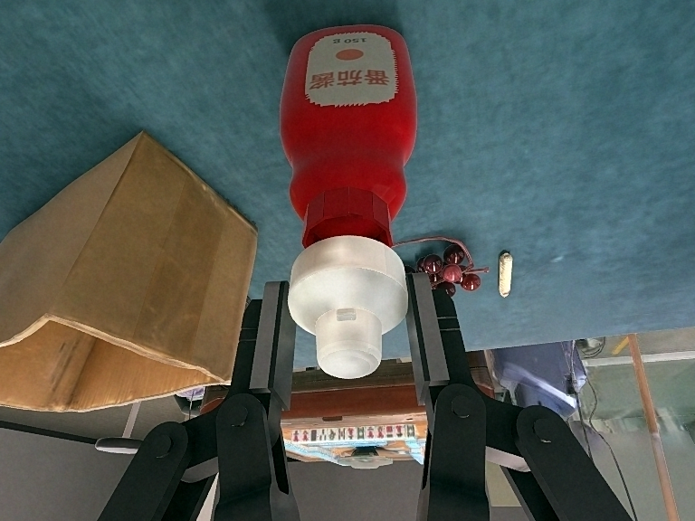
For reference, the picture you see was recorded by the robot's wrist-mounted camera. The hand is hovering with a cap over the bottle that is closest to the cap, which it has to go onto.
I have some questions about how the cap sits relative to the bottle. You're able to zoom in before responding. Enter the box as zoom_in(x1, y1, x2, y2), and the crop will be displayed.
zoom_in(180, 130, 480, 430)
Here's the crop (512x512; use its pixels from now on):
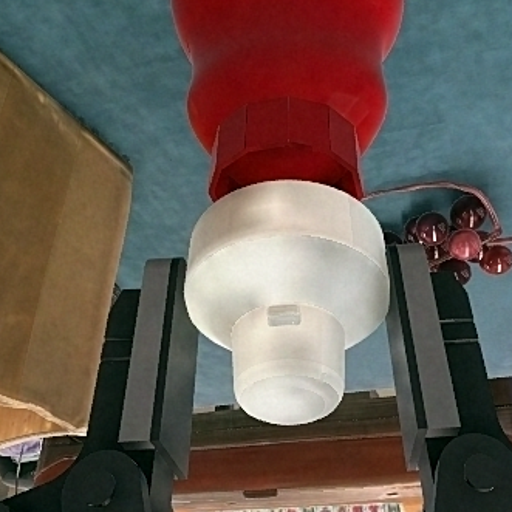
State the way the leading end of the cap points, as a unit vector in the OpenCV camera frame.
[-0.01, -0.71, 0.70]
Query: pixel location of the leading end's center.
(287, 250)
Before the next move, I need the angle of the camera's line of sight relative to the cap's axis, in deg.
48 deg
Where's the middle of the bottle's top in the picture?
(285, 194)
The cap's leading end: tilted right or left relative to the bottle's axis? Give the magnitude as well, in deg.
left, 1 deg
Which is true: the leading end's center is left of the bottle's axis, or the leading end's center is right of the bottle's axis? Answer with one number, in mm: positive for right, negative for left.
0.4
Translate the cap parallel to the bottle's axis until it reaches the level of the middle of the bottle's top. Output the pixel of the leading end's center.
(287, 194)
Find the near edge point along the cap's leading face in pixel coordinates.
(287, 178)
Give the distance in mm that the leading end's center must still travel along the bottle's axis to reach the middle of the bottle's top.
15.3 mm
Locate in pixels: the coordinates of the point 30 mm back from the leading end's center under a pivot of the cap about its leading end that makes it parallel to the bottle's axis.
(286, 385)
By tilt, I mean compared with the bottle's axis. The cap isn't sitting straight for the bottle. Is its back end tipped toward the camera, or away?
Toward
